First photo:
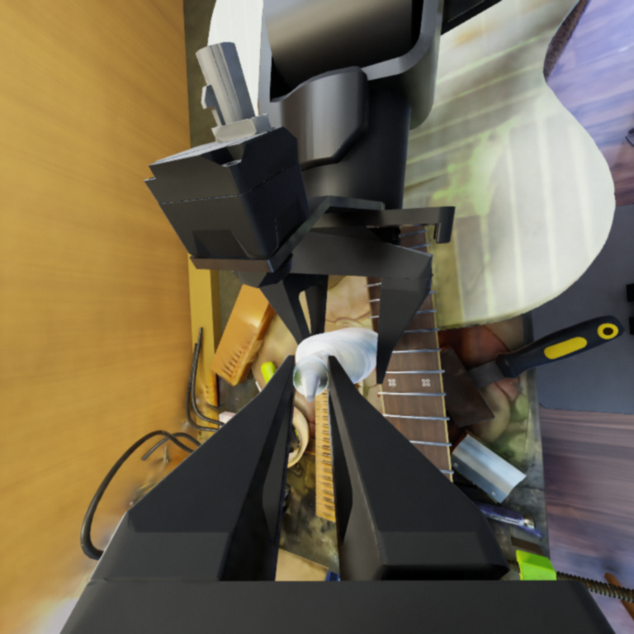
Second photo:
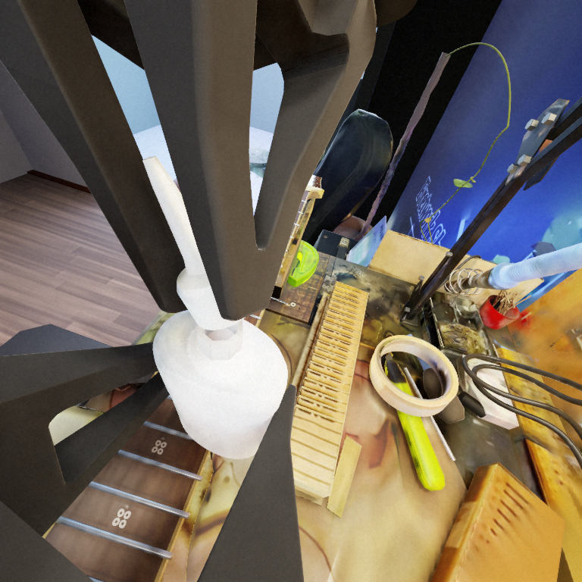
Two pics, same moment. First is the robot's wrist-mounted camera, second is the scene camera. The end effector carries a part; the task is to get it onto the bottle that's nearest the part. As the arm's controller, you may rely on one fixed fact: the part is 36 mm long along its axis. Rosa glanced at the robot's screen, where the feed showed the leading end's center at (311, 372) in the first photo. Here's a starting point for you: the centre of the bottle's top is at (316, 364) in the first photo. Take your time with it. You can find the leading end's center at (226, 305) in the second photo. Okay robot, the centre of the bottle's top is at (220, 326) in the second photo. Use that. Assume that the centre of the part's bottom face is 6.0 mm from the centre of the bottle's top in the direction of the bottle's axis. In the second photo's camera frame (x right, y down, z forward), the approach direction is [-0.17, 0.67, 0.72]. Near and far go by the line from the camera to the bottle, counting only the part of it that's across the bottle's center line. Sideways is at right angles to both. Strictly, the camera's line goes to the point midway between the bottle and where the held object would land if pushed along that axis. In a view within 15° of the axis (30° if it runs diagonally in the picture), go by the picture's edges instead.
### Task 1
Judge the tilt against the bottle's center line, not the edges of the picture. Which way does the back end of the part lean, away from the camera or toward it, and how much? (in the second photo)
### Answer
Away from the camera, 13 degrees.

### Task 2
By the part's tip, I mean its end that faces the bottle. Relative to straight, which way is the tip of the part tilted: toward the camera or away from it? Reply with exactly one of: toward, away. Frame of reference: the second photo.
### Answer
toward

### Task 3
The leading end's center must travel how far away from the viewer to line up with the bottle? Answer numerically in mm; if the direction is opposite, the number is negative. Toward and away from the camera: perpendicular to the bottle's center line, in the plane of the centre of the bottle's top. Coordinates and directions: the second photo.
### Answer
-2.1

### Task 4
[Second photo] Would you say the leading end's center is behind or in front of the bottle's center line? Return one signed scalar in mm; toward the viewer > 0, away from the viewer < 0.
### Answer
-2.1

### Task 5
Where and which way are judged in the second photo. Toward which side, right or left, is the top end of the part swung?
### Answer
left

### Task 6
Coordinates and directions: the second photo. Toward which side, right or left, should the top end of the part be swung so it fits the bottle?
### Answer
right

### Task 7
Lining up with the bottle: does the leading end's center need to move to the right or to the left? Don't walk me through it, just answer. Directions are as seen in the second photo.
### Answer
Left

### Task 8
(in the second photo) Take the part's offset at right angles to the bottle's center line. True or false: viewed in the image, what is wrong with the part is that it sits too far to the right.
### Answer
True
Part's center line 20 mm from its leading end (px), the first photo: (310, 384)
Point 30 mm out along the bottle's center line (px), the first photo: (285, 379)
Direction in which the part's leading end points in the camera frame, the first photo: [-0.01, -0.02, 1.00]
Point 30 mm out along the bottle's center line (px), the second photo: (216, 232)
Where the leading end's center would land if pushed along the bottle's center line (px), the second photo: (226, 319)
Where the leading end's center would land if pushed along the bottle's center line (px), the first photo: (316, 369)

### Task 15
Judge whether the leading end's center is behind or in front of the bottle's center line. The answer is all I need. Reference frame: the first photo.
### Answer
Behind

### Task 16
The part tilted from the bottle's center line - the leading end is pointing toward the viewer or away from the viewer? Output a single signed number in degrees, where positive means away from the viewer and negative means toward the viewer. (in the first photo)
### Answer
22

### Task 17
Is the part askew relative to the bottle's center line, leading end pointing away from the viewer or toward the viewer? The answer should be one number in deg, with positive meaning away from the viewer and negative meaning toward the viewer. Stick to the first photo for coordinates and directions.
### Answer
22
